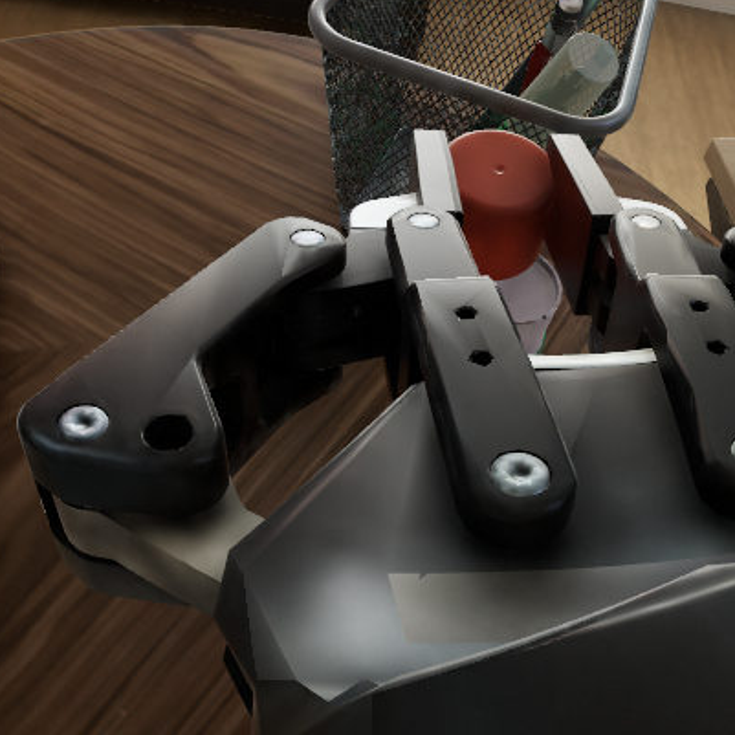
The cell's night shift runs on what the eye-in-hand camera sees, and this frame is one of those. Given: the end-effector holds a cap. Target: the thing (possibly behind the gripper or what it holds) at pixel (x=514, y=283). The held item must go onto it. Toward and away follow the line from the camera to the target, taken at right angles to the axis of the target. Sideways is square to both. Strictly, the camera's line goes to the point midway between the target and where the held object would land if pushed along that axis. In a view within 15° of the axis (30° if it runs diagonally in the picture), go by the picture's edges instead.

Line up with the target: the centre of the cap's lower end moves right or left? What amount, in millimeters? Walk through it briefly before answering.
Lower end at (484, 235), target at (514, 283)
Gap along the axis ≈ 12.2 mm
Pushed straight on, it lands at (473, 266)
Its miss has a component of 44.6 px left
Scale that way ≈ 4.22 px/mm
Offset = 44.6 / 4.22 = 10.6 mm
=> right, 10.6 mm

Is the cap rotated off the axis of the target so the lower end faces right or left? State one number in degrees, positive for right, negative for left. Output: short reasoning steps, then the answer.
Lower end at (484, 235)
20 mm back along its center line: (498, 173)
If it were straight, that would be at (504, 176)
The difference has a component of 6.7 px left
At about 4.8 px/mm, that's 6.7 / 4.8 = 1.4 mm
Its rear end leans asin(1.4 / 20) = 4° that way, so its lower end points right
=> 4

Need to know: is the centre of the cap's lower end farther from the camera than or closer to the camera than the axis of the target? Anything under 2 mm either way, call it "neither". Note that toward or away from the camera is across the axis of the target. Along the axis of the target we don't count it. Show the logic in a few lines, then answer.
Lower end at (484, 235), target at (514, 283)
Gap along the axis ≈ 12.2 mm
Pushed straight on, it lands at (473, 266)
Its miss has a component of 0.8 px farther from the camera
Scale that way ≈ 3.33 px/mm
Offset = 0.8 / 3.33 = 0.2 mm
=> neither

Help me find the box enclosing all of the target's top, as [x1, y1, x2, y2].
[466, 244, 562, 325]

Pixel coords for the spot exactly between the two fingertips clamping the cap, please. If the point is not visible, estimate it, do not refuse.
(492, 174)

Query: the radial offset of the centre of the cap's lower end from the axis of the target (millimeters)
10.6 mm
